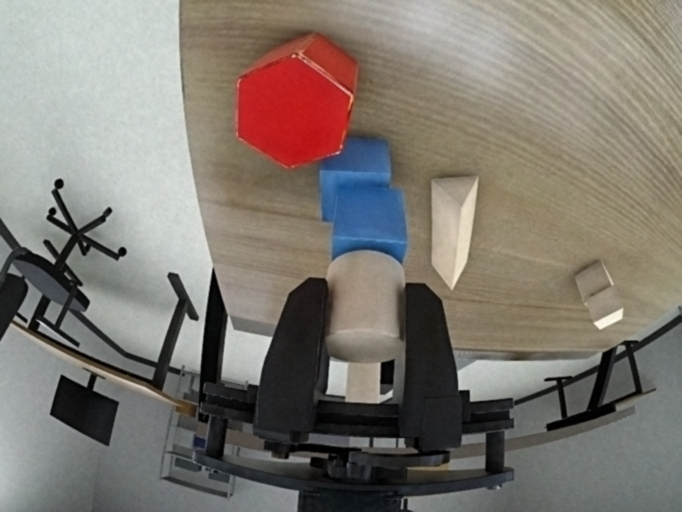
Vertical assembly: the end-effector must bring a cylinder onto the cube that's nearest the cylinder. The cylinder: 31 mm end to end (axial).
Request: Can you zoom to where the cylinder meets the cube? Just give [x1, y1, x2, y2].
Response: [250, 180, 450, 380]
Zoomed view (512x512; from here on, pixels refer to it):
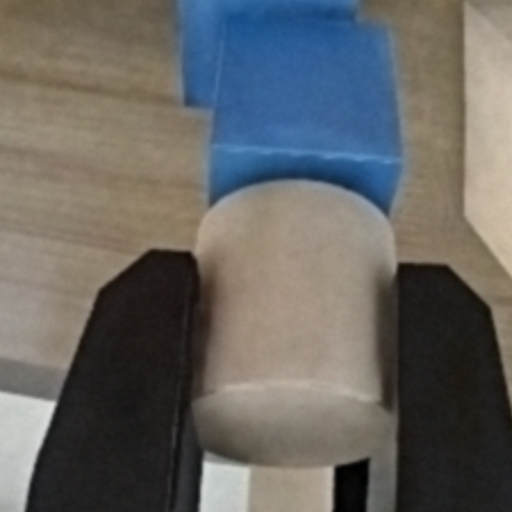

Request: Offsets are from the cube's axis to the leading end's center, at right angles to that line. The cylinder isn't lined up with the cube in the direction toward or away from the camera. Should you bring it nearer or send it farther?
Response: Nearer

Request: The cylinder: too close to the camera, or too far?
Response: Too far

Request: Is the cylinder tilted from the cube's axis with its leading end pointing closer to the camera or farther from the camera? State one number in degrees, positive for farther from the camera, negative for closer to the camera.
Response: 2

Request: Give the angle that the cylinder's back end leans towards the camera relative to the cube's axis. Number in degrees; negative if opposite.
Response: 2

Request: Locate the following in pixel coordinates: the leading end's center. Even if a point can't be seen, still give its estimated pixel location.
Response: x=296, y=240

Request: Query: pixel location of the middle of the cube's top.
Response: x=298, y=216

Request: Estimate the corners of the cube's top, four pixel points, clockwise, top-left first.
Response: x=206, y=145, x=407, y=161, x=371, y=273, x=207, y=261

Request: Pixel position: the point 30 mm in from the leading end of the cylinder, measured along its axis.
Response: x=287, y=428

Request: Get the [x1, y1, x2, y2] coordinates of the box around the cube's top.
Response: [206, 145, 407, 273]

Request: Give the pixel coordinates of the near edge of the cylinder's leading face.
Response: x=297, y=176

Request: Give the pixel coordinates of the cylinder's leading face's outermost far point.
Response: x=294, y=293

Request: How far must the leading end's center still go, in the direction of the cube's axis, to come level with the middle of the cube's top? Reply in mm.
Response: 3.1 mm

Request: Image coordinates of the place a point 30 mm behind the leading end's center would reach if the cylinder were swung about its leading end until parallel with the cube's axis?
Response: x=288, y=431

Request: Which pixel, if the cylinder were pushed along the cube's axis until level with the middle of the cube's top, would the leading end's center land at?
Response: x=296, y=224
